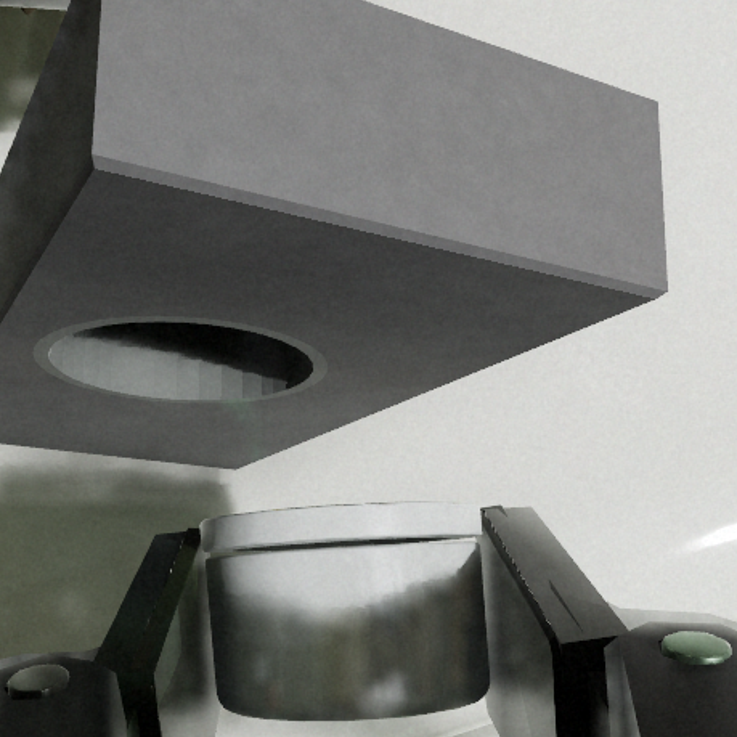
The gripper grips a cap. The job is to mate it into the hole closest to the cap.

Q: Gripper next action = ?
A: Tilt the cap's tail end 5° left and 5° closer to the camera, pivoting on its leading end. Shift the cap 19 mm left and 8 mm farther from the camera. Then slide it straight in.
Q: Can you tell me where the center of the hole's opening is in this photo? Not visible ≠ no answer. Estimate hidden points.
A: (181, 366)
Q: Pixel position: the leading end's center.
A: (338, 513)
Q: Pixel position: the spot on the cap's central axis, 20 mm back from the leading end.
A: (349, 697)
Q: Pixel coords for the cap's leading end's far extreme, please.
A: (326, 521)
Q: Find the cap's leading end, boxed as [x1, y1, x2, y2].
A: [200, 500, 478, 524]
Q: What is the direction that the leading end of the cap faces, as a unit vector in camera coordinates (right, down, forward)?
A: [-0.06, -0.99, 0.11]
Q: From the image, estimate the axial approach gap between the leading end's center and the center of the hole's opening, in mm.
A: 19 mm
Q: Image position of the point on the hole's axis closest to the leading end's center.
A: (175, 518)
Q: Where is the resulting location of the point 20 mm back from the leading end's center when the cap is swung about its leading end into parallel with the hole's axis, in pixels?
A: (336, 698)
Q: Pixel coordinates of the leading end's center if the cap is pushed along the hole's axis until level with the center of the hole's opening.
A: (340, 351)
